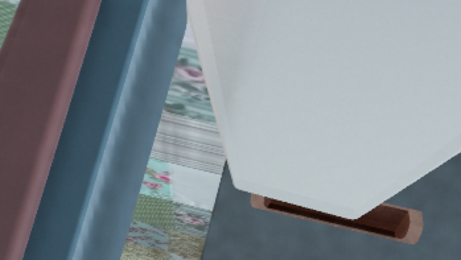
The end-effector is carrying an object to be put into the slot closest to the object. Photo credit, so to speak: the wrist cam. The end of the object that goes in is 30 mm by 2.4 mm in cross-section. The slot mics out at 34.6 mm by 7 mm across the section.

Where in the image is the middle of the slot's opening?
(336, 209)
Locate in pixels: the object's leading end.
(295, 199)
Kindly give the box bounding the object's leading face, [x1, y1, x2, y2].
[235, 178, 357, 220]
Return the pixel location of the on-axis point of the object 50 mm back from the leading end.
(305, 177)
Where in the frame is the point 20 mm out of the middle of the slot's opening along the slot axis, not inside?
(345, 187)
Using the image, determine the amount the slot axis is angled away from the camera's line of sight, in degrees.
14.8°
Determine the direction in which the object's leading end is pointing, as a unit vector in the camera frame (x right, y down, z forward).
[0.06, 0.00, 1.00]
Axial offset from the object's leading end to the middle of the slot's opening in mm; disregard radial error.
Hard to tell when looking along the axis: about 0 to 7 mm. A side view would settle it.
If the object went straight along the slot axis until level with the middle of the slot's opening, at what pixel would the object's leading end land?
(295, 202)
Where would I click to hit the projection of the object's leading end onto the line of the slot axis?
(338, 206)
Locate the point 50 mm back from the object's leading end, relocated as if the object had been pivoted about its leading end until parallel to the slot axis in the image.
(310, 133)
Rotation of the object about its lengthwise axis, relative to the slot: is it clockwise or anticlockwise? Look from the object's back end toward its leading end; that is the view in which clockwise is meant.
Clockwise
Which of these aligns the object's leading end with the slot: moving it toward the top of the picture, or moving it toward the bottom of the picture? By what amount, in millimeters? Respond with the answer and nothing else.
Down, 1.6 mm
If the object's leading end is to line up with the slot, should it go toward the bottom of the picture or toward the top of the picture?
Down
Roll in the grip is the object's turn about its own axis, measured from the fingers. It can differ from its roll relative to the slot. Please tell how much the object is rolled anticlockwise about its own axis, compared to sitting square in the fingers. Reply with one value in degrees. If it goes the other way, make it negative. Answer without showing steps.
-1.3
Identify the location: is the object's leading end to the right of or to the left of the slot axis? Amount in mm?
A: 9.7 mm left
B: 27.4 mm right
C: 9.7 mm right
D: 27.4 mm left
A
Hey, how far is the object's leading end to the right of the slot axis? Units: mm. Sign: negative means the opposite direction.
-9.7
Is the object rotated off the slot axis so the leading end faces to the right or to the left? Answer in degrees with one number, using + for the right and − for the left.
1.2
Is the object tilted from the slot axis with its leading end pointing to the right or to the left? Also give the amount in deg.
Right, 1.2°
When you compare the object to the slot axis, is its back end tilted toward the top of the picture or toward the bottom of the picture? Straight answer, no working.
Down
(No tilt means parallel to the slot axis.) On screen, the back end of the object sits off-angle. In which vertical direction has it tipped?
Down
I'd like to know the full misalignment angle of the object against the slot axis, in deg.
9.6°
